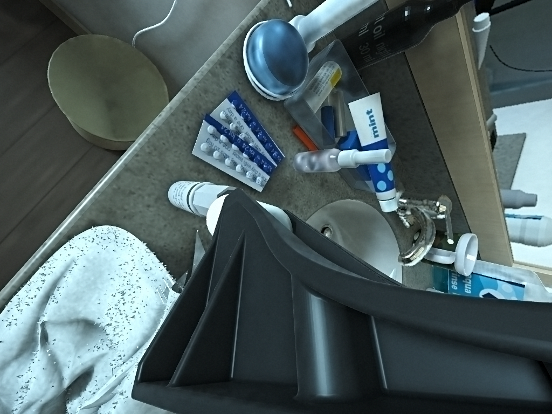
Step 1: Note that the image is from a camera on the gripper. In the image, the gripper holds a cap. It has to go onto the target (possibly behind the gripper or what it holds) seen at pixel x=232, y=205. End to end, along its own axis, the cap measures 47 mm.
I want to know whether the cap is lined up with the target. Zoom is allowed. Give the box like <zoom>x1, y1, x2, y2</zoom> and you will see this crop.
<zoom>160, 170, 270, 280</zoom>
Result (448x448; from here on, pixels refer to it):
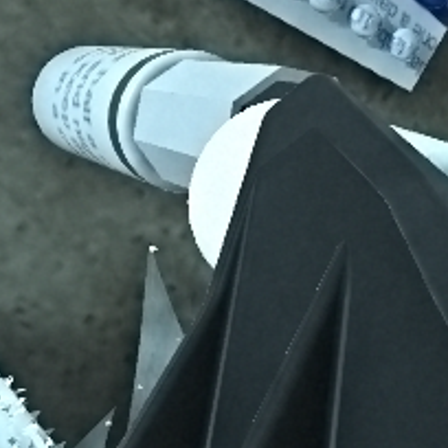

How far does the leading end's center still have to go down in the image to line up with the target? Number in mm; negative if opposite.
-8

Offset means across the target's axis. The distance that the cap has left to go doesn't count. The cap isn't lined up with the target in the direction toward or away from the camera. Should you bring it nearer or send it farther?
Farther

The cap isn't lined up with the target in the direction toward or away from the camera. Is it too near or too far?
Too near

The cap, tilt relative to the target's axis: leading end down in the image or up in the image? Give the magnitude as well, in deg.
5° up

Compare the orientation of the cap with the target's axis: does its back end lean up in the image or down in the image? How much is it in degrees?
5° down

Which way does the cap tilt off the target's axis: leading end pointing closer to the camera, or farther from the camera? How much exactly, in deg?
1° farther

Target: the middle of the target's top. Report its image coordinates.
(296, 144)

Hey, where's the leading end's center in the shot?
(281, 193)

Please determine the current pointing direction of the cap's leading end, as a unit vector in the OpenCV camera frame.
[-0.56, -0.18, 0.81]

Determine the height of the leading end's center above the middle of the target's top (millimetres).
3

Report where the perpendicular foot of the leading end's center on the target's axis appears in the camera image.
(303, 145)
